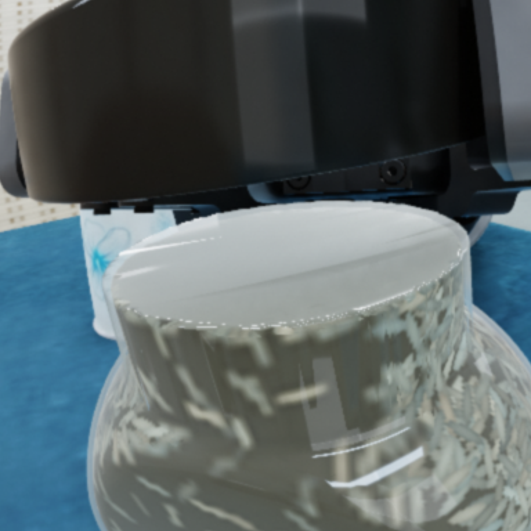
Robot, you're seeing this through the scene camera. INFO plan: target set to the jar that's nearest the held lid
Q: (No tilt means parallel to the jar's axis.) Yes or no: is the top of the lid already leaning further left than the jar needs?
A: yes
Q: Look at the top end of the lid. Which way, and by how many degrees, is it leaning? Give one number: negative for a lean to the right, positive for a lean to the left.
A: +2°
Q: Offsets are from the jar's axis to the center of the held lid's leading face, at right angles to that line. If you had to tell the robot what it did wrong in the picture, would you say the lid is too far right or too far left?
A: I'd say it's too far left.
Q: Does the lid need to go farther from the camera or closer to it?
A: Farther from the camera, by 4 mm.
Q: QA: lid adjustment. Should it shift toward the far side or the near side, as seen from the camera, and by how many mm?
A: Far side, 4 mm
